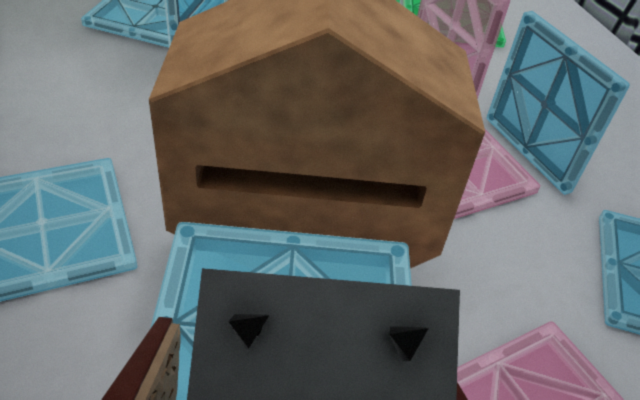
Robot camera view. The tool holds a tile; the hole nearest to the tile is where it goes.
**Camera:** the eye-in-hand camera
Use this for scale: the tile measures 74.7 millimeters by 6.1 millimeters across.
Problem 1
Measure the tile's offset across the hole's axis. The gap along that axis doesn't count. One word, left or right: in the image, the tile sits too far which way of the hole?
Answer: left
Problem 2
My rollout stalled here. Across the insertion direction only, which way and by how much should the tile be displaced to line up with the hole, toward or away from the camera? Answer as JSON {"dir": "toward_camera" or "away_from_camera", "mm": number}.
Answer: {"dir": "toward_camera", "mm": 2.8}
